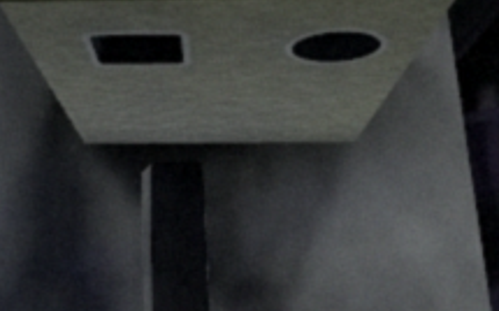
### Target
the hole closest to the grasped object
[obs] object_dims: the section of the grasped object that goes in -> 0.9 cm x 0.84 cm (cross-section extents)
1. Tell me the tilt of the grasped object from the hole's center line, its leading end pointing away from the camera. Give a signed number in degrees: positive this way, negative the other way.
-2

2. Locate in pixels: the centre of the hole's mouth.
[138, 50]

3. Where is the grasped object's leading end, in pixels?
[172, 165]

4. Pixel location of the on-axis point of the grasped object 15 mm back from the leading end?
[175, 261]

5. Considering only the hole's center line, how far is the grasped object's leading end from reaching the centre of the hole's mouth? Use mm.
17.7 mm

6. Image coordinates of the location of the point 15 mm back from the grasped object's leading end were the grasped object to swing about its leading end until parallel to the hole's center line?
[169, 261]

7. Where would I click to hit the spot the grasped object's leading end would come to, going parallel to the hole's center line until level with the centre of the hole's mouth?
[174, 49]

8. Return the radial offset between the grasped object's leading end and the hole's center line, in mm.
5.7 mm
